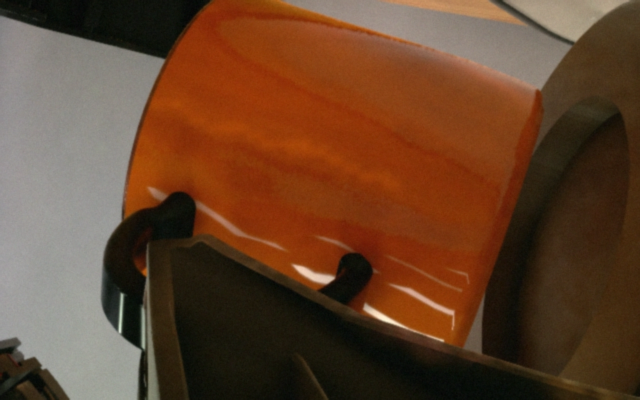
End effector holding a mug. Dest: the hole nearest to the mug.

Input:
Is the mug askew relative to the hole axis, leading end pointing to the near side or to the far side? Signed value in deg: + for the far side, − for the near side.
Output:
-15
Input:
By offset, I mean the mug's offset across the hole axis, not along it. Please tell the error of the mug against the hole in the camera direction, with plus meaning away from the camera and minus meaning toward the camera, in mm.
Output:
-5 mm
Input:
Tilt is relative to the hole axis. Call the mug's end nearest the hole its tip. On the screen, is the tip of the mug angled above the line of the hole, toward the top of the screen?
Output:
No
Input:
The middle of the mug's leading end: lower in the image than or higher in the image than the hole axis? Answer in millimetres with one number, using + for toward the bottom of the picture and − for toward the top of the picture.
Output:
+2
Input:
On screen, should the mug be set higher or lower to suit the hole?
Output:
higher
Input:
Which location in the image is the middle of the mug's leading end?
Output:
[496, 240]
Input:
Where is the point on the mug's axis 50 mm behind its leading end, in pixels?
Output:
[322, 180]
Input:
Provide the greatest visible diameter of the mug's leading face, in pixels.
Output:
300 px
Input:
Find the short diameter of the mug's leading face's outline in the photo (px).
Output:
12 px
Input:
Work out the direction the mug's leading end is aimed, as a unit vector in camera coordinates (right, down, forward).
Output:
[0.92, 0.32, -0.20]
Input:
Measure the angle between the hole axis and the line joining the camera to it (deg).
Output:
70 degrees
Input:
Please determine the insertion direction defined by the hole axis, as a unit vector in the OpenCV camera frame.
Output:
[0.96, 0.29, 0.05]
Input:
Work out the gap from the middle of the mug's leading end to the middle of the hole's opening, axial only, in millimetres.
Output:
14 mm
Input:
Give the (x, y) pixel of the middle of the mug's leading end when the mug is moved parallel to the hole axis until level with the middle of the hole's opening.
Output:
[547, 255]
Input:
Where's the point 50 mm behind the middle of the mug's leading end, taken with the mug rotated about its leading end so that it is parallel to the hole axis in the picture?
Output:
[316, 186]
